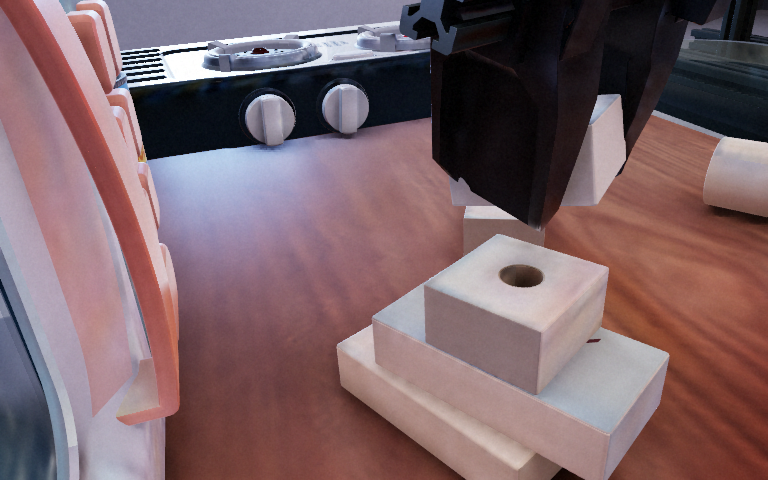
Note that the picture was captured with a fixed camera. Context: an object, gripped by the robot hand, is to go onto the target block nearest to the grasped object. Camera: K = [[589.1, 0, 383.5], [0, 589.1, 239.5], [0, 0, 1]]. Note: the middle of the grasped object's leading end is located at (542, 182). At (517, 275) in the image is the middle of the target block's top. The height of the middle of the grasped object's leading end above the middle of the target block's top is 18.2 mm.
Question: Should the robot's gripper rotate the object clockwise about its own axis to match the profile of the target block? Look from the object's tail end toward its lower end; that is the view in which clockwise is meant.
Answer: Yes
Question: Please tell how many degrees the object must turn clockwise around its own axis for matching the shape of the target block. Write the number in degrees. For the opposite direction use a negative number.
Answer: +12
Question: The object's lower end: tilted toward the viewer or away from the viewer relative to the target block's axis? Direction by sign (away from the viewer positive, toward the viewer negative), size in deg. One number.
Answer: -5
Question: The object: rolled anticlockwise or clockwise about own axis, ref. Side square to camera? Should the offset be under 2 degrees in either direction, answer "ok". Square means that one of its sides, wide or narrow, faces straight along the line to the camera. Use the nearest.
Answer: Clockwise
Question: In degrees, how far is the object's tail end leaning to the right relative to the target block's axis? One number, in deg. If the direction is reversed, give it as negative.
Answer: -9
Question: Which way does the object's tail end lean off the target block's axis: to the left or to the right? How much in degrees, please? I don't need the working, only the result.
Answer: Left, 9 degrees
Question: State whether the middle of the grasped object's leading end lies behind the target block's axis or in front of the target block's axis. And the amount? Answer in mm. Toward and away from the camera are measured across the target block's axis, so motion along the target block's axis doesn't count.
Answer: Behind, 9.2 mm
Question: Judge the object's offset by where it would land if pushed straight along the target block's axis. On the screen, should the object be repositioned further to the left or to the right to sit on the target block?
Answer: It should be repositioned further to the left.
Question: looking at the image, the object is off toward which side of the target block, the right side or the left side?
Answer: the right side
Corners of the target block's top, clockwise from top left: (421, 283), (497, 232), (611, 266), (542, 332)
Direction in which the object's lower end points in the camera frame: [0.18, 0.92, 0.34]
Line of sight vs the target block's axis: 59 degrees
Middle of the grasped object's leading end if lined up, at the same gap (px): (521, 198)
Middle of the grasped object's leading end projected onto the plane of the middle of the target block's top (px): (536, 256)
